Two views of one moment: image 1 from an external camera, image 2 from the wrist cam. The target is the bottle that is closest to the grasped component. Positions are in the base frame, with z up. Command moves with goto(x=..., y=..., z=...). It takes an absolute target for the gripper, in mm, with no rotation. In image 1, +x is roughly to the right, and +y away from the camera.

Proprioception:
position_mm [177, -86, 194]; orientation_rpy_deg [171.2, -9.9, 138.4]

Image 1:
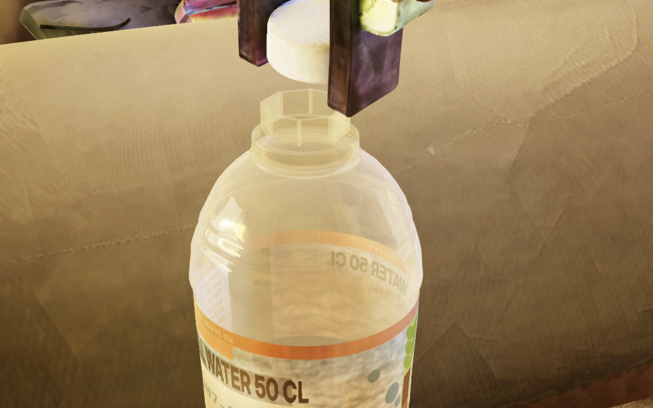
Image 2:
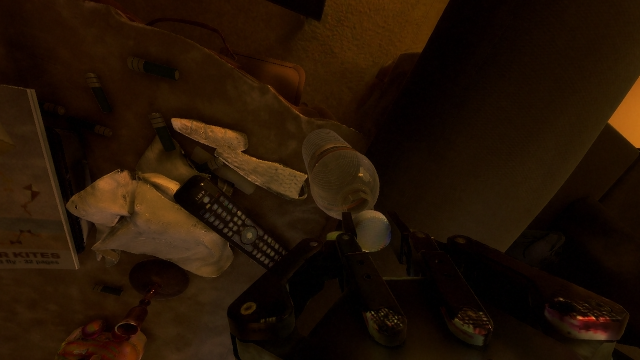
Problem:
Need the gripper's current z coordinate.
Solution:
194 mm

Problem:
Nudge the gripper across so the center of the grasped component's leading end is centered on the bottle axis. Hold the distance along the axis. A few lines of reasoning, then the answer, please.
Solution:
Now at [177, -86, 194]
Move by [-4, -11, 0]
x: 177 - 4 = 173
y: -86 - 11 = -97
z: 194 + 0 = 194
Final answer: goto(x=173, y=-97, z=194)
